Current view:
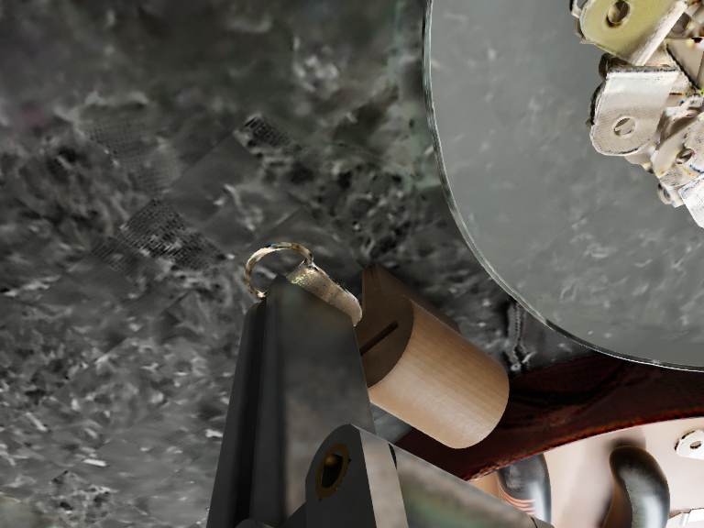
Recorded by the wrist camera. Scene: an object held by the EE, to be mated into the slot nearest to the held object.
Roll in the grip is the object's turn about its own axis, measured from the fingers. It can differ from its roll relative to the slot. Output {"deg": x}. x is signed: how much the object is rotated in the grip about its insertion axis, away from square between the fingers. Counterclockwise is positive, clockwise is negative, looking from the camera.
{"deg": -7}
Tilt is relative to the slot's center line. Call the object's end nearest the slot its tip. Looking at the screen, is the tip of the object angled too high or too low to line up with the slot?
Too low
